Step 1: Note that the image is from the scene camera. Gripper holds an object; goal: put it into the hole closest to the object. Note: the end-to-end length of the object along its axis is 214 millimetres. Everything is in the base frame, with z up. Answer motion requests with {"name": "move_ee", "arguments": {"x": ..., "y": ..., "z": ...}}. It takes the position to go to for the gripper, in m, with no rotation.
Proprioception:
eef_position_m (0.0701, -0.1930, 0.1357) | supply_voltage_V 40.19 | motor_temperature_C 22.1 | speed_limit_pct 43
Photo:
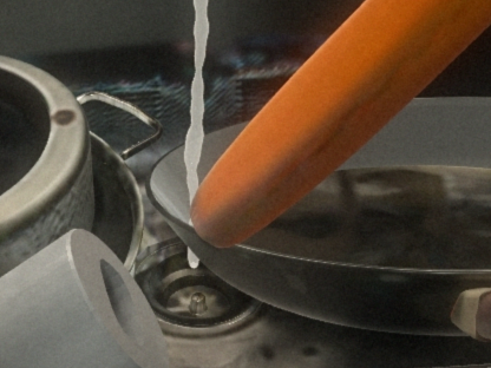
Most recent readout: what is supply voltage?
40.19 V
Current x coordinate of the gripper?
0.0701 m
